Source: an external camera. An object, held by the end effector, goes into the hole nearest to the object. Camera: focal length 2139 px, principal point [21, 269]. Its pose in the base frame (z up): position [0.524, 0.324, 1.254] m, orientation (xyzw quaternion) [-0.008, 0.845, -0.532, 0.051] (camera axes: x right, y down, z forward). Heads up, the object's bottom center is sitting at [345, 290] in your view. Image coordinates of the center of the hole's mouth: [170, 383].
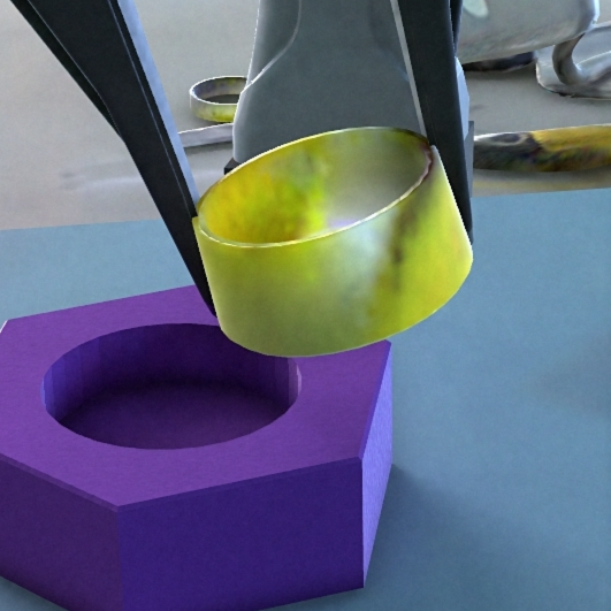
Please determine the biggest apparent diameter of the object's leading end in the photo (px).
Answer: 262

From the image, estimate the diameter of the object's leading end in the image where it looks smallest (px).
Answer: 117

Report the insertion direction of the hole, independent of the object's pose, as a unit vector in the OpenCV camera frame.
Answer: [0.08, 0.90, 0.43]

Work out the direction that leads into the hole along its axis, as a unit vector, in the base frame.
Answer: [0.00, 0.00, -1.00]

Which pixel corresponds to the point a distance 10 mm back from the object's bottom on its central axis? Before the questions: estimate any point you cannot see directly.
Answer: [327, 231]

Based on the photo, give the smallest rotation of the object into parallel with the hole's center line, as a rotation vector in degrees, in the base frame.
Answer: [1, -14, 0]

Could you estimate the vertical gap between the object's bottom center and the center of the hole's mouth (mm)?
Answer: 15.5

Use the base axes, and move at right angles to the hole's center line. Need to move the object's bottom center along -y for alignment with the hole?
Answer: yes

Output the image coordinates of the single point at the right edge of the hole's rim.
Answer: [302, 379]

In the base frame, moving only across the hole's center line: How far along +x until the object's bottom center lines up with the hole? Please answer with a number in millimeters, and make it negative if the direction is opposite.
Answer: 26.7

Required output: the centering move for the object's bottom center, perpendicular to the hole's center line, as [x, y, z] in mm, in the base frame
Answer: [26.7, -1.6, 0.0]

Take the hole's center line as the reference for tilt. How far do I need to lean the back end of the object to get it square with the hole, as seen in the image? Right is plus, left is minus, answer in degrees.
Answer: 14°

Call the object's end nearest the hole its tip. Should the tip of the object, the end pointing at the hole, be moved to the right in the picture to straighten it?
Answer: No

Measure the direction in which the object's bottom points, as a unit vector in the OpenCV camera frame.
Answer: [0.32, 0.86, 0.40]

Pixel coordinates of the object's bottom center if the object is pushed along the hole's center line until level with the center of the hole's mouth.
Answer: [346, 381]

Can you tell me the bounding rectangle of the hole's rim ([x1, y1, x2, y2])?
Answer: [41, 323, 301, 449]

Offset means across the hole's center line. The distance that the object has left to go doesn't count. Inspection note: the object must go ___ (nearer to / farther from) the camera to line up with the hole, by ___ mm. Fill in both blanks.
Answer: Farther from, 1.2 mm
